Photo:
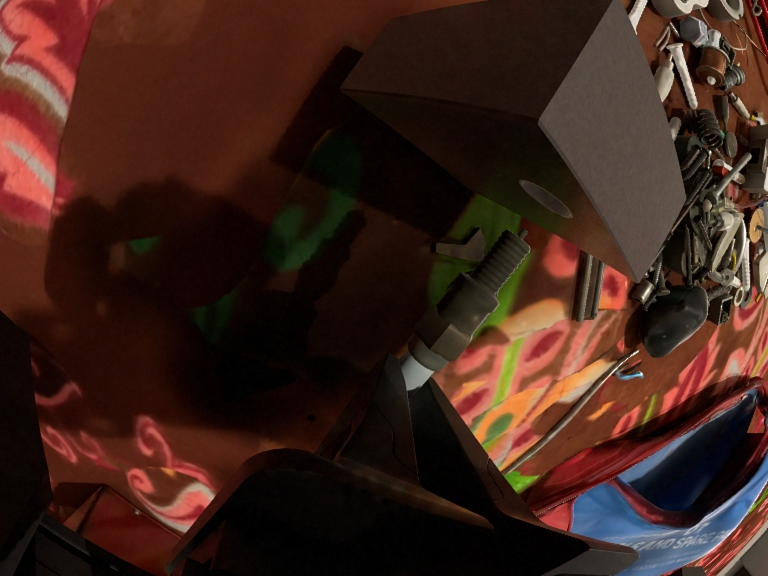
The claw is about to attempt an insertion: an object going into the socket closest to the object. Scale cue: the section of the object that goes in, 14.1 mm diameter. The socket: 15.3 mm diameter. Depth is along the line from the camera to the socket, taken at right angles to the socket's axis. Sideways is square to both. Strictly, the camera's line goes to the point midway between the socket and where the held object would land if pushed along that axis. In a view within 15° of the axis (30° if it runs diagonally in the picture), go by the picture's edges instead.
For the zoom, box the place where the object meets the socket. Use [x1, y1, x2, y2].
[390, 100, 680, 390]
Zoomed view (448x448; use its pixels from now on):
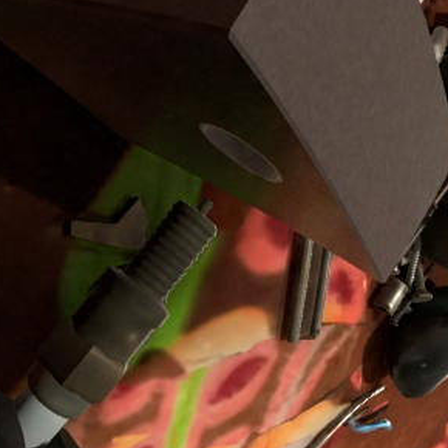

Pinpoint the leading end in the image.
(209, 200)

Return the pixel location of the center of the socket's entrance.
(241, 153)

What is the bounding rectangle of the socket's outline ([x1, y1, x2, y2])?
[203, 126, 278, 180]

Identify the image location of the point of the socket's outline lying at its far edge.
(236, 161)

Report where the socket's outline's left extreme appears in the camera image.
(203, 128)

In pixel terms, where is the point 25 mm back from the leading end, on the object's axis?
(123, 311)

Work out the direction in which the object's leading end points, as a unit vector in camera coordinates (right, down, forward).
[0.58, -0.78, -0.22]

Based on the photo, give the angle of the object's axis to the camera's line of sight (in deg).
83

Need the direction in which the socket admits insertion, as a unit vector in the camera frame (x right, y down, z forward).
[0.54, -0.81, -0.21]

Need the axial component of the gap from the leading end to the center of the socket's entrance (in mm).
9.4

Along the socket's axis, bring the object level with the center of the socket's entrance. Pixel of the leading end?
(237, 157)

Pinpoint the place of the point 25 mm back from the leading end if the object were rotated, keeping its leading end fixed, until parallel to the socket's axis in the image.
(129, 315)

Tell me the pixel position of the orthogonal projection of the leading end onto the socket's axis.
(211, 198)

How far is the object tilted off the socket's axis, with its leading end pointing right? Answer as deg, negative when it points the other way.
3

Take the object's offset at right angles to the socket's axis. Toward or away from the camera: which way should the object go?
Toward the camera

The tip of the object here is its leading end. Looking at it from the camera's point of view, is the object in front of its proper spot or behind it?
behind
